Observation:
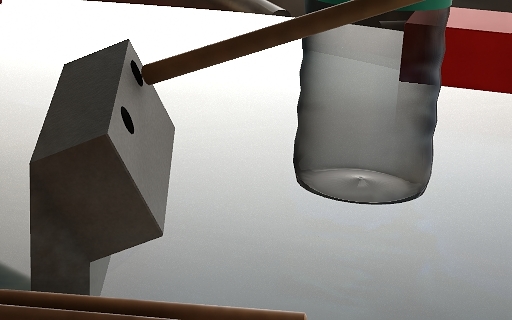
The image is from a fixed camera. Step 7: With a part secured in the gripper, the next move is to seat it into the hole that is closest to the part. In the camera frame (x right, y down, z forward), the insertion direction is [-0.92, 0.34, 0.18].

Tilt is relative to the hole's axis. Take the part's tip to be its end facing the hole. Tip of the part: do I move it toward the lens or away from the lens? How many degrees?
Toward the lens, 9°
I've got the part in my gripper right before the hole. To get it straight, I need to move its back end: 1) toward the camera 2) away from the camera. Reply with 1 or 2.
2
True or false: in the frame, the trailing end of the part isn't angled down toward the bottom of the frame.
False
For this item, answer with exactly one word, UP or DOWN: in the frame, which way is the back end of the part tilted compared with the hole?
DOWN
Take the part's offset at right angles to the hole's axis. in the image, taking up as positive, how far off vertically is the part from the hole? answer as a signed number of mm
-2 mm
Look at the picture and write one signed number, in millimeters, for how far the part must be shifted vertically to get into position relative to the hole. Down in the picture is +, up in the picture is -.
-2 mm
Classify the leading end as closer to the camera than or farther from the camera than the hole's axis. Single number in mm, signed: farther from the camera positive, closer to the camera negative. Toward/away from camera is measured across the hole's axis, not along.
-1
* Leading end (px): (144, 75)
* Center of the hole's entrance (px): (136, 73)
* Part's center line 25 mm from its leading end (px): (209, 55)
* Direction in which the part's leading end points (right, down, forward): [-0.92, 0.25, 0.32]
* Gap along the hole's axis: 3 mm
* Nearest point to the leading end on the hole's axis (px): (143, 70)
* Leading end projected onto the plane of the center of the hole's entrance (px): (138, 78)
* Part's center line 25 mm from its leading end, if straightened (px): (210, 49)
